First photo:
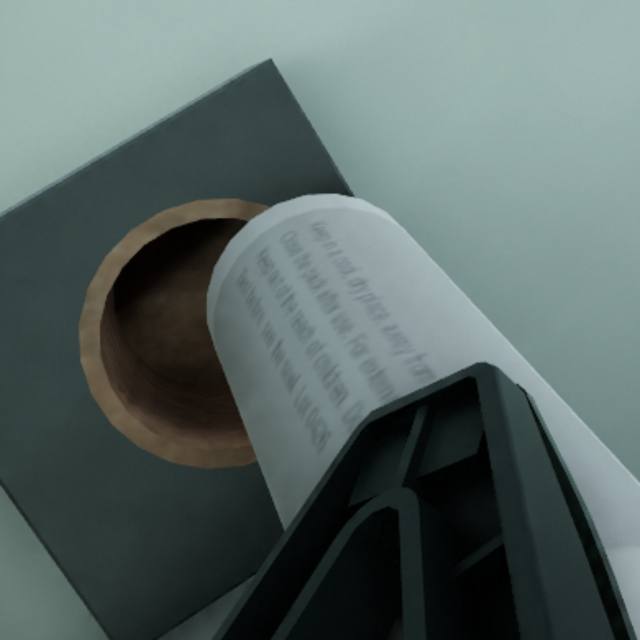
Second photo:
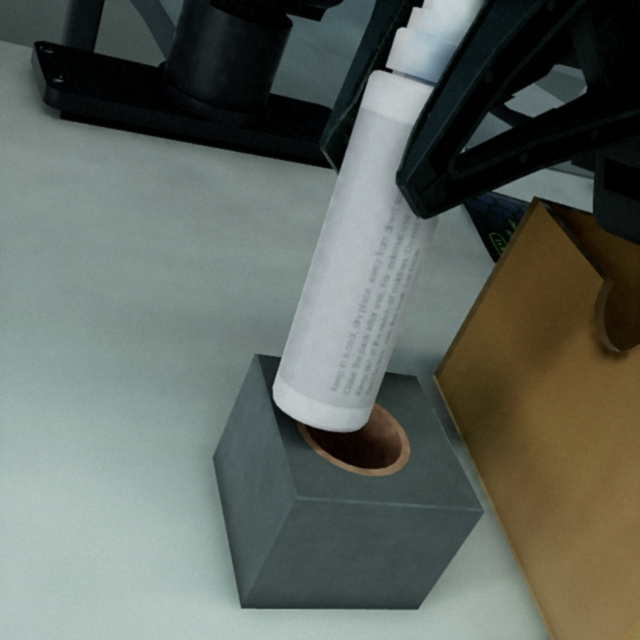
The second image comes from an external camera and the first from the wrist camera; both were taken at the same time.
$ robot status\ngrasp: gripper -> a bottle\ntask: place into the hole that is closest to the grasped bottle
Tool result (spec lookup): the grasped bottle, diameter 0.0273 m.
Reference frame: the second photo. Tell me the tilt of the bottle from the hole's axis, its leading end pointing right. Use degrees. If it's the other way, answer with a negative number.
+7.1
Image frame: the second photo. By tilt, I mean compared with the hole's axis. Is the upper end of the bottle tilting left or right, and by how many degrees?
Left, 7.1 degrees
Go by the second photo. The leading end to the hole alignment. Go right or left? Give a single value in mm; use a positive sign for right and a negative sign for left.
+11.0
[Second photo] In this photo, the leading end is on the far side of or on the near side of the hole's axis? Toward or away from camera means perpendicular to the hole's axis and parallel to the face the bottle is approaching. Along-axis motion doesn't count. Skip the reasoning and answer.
near side
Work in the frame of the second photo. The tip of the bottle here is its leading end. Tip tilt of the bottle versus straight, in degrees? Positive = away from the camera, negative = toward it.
-12.5°
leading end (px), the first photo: (313, 292)
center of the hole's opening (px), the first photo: (221, 334)
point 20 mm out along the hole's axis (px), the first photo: (228, 368)
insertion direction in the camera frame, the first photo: [-0.23, -0.08, 0.97]
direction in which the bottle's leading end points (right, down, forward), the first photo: [-0.34, -0.29, 0.90]
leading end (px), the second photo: (318, 410)
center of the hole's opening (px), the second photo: (353, 429)
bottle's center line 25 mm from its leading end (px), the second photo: (345, 327)
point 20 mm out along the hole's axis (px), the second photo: (380, 376)
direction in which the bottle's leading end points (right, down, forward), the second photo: [-0.29, 0.91, 0.30]
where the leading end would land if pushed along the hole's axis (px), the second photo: (311, 423)
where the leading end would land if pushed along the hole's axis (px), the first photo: (309, 286)
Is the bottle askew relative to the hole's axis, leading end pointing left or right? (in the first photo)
left
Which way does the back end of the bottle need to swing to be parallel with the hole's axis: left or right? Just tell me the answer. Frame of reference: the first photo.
left
